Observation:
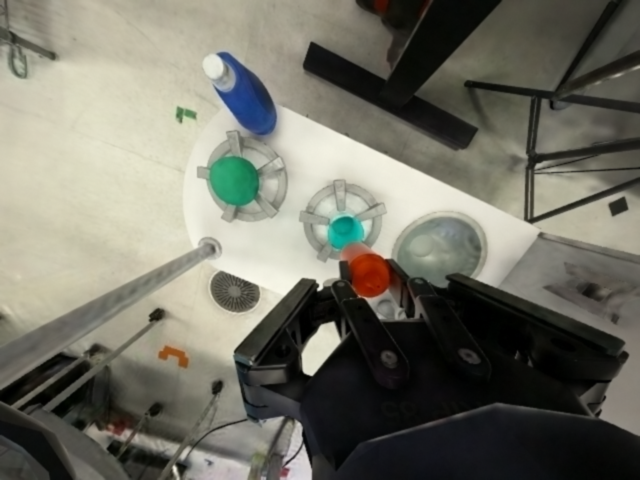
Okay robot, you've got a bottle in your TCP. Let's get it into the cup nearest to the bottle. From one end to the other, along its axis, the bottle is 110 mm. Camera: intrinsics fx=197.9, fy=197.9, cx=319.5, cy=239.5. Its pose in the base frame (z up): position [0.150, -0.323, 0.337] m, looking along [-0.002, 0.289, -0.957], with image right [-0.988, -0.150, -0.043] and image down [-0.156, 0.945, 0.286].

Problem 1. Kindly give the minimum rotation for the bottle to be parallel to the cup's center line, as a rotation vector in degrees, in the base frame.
[-7, -3, 0]

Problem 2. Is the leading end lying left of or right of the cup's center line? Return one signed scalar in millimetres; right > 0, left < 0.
2.5

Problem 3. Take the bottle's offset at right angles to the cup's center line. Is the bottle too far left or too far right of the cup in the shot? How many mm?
Right, 2.5 mm

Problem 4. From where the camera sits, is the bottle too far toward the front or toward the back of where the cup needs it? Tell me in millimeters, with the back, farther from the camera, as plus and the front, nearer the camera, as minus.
+19.4 mm

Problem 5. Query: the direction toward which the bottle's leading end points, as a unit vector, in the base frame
[-0.05, 0.12, -0.99]

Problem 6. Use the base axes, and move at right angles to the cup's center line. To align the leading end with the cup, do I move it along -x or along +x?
+x

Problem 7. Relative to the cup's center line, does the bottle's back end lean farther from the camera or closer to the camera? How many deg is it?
7° closer
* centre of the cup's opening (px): (345, 234)
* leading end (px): (355, 255)
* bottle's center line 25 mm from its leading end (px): (357, 261)
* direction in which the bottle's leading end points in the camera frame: [0.07, -0.17, 0.98]
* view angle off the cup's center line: 16°
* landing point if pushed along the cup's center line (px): (352, 246)
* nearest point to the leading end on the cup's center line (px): (348, 241)
